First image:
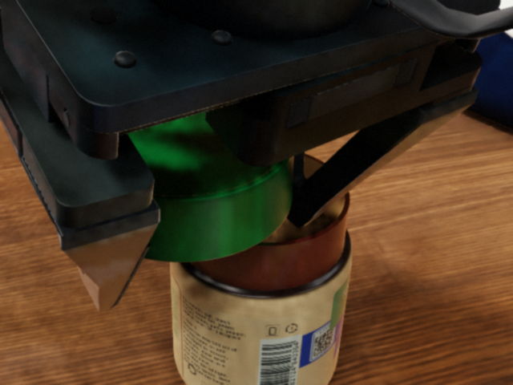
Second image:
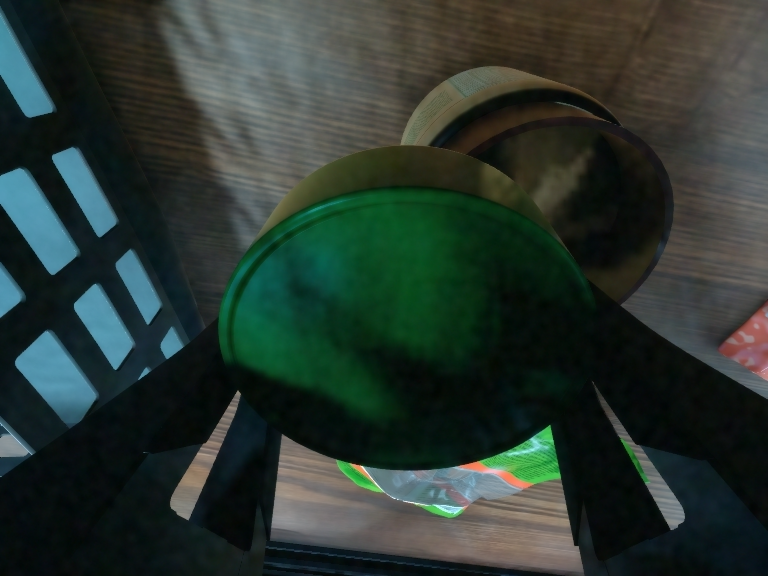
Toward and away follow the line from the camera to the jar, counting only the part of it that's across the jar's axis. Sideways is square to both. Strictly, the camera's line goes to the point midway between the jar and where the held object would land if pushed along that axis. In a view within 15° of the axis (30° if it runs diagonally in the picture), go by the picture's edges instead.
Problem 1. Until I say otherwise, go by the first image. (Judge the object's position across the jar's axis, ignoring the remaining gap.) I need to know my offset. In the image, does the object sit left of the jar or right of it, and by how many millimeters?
Left of it, 25.4 mm
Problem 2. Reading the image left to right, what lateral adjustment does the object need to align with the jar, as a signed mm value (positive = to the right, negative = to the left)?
+25.4 mm
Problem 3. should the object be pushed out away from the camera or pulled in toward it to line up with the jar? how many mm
pushed out away from the camera, 19.8 mm
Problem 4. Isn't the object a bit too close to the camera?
Yes
